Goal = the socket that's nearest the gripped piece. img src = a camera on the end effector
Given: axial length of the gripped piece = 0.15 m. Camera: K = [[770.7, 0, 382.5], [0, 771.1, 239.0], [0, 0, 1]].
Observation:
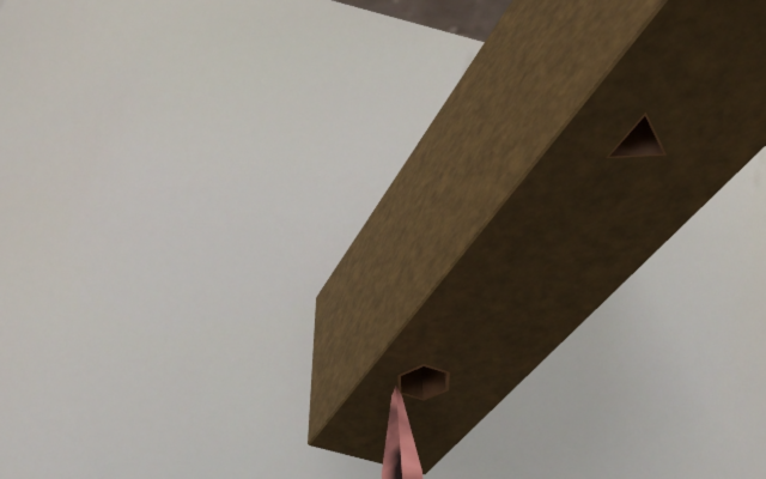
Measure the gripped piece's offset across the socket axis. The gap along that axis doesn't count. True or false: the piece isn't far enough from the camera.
True
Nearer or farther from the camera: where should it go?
farther
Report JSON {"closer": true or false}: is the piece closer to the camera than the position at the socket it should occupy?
{"closer": true}
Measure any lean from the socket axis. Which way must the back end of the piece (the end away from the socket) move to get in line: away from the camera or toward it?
Away from the camera
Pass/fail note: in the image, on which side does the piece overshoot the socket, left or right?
Left
